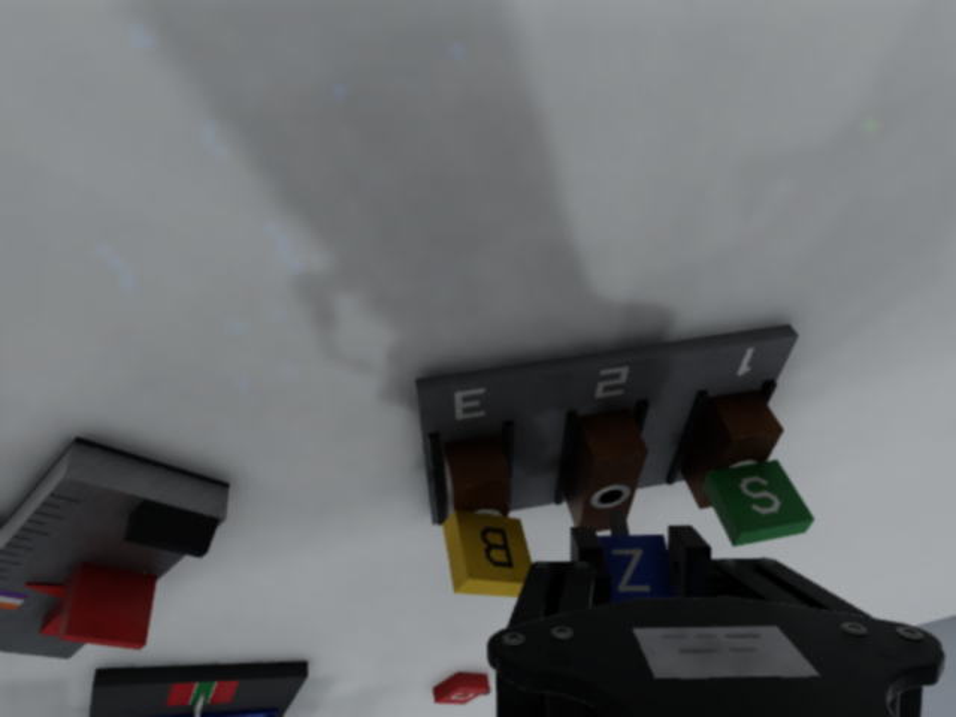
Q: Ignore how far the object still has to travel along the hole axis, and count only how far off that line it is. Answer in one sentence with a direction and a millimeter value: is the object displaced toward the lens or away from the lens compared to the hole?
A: It is displaced 2.1 mm away from the lens.
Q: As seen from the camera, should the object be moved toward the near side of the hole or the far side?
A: near
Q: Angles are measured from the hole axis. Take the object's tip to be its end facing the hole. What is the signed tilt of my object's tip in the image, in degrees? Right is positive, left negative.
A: 9°
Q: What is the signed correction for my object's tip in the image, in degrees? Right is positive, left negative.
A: -9°
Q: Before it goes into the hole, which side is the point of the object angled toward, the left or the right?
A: It's angled toward the right.
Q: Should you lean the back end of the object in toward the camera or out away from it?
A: away
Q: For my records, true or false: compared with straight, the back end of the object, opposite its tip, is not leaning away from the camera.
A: True
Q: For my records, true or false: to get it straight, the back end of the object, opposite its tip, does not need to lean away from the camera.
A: False
